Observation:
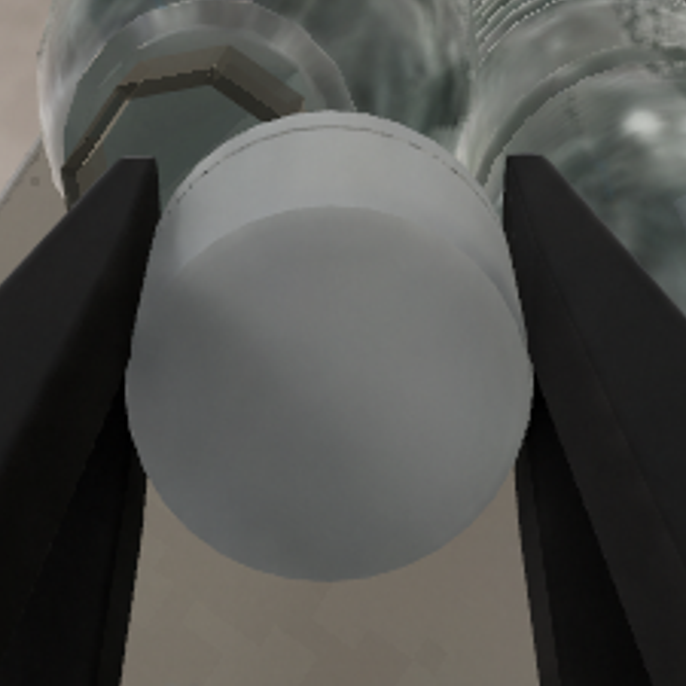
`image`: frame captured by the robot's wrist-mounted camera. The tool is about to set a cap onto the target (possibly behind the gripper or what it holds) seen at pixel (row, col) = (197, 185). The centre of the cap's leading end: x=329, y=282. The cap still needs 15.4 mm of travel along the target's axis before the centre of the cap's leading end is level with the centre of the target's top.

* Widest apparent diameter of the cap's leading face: 366 px
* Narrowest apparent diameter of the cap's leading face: 343 px
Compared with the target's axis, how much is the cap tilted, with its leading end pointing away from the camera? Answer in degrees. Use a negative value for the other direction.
-9
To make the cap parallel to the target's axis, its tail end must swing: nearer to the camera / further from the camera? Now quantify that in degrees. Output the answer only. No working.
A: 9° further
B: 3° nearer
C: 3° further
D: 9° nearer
D
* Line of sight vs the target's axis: 19°
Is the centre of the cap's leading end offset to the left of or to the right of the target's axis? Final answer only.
Right
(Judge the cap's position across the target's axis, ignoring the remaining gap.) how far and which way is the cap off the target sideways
13.6 mm right
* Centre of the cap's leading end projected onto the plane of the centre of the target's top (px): x=340, y=217
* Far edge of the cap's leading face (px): x=269, y=445
